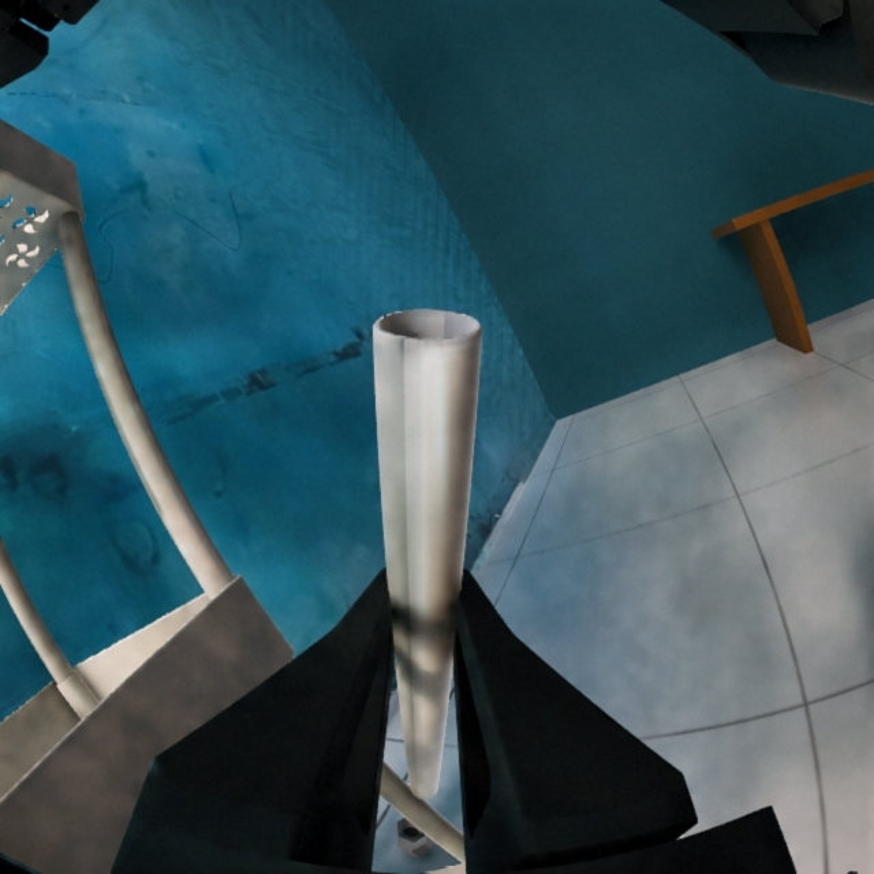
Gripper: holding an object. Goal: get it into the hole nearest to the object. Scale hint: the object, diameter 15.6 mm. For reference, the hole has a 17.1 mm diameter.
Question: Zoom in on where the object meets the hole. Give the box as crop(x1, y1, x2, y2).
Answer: crop(330, 710, 490, 870)
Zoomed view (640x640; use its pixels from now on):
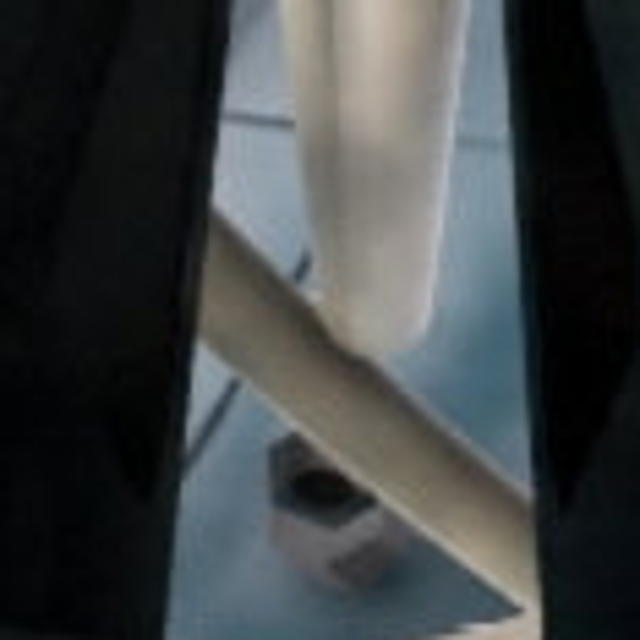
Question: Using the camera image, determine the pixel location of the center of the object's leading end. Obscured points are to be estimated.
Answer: (374,308)
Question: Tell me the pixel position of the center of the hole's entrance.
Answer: (328,472)
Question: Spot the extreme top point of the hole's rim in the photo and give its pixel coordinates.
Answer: (329,437)
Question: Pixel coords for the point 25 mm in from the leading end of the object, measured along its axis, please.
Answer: (374,267)
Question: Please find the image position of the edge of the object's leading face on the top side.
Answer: (375,258)
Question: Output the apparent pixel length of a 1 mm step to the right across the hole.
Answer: 4.9
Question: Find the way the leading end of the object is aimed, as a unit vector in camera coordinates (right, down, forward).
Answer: [-0.02, 0.85, 0.53]
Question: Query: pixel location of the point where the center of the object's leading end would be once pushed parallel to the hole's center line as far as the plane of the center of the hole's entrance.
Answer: (326,510)
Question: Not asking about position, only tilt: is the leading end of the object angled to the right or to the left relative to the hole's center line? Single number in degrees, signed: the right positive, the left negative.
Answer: 3.7
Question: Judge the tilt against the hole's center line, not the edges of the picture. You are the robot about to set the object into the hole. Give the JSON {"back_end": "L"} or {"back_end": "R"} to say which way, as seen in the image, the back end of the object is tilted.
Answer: {"back_end": "L"}
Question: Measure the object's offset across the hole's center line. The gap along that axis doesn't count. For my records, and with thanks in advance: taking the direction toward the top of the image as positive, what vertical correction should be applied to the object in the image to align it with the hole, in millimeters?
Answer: +9.0 mm
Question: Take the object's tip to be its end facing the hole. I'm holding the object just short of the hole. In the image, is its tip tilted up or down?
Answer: Up
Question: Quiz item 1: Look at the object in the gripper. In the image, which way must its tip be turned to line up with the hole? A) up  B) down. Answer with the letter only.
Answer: B
